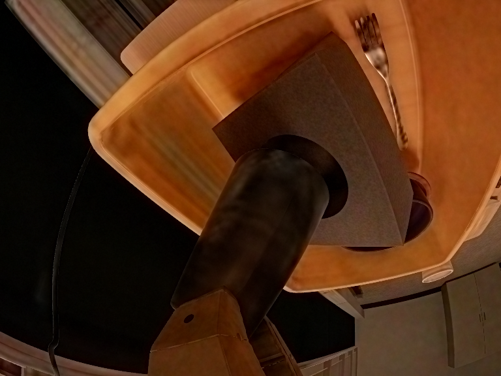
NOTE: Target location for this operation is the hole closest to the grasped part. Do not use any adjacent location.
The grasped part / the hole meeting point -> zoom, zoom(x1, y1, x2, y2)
zoom(130, 100, 400, 370)
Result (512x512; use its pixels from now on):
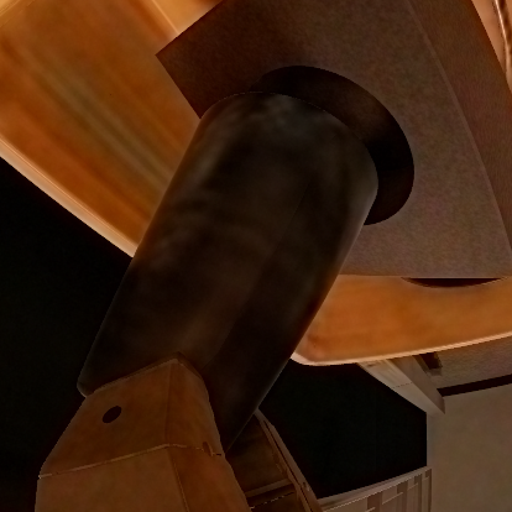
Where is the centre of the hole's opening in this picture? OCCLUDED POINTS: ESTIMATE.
[320, 153]
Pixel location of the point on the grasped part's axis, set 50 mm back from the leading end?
[230, 275]
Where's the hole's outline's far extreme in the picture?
[283, 195]
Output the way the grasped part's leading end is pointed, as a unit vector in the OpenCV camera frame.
[0.42, -0.71, 0.56]
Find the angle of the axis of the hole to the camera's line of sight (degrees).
48°
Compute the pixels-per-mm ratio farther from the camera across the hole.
1.7
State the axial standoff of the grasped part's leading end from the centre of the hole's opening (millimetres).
10 mm
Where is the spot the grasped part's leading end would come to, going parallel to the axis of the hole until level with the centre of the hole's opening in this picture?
[296, 152]
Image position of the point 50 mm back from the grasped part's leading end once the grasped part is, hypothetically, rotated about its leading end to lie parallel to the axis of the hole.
[203, 257]
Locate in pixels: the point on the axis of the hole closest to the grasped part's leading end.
[307, 169]
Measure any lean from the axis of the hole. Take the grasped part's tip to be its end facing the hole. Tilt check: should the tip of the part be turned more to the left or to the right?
right
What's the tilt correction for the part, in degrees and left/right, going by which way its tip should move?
13° right
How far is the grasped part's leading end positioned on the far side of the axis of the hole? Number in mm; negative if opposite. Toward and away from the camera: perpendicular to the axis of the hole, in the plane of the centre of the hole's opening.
+9
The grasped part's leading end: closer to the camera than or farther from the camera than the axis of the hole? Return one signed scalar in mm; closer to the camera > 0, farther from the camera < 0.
-9
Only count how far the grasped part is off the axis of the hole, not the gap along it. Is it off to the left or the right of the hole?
left
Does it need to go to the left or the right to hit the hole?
right
